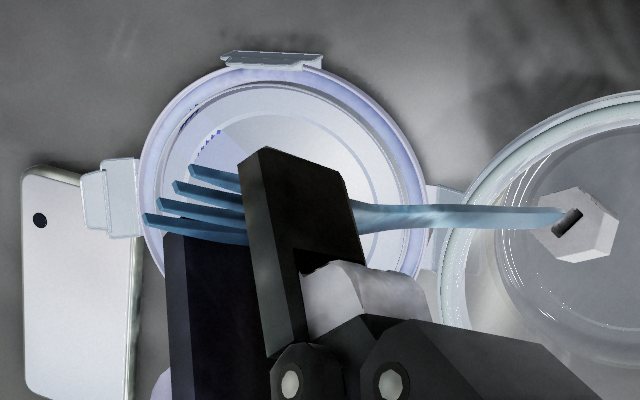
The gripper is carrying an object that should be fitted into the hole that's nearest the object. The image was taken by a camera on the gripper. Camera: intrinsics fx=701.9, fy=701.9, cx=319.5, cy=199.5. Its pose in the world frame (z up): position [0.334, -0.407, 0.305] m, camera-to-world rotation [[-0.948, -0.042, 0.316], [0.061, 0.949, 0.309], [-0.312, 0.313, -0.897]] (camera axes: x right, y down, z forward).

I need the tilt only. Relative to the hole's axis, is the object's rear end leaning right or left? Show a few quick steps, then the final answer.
Leading end at (556,217)
50 mm back along its center line: (489,215)
If it were straight, that would be at (517,199)
The difference has a component of 29.6 px left
At about 3.35 px/mm, that's 29.6 / 3.35 = 8.8 mm
Its rear end leans asin(8.8 / 50) = 10° that way, so its leading end points right
Answer: Left

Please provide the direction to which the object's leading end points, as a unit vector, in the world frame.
[-0.39, 0.30, -0.87]

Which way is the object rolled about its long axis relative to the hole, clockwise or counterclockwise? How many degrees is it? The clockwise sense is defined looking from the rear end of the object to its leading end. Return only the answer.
Clockwise, 14°

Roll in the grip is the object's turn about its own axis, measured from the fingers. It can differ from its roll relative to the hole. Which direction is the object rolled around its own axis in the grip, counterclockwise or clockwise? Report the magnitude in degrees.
Counterclockwise, 3°

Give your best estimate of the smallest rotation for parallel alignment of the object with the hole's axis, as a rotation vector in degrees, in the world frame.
[5, -8, -5]

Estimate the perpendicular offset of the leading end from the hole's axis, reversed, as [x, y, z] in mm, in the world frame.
[0.3, 0.0, -0.1]

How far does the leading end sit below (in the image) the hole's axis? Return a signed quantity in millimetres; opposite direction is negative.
0.1

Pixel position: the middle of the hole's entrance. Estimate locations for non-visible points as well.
(566,222)

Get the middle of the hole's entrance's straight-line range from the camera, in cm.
27.9 cm

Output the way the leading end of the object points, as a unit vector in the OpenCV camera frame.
[0.66, 0.03, 0.75]

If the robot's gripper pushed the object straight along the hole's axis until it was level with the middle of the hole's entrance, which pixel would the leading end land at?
(567,222)

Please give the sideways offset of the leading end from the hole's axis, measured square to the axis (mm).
0.4 mm
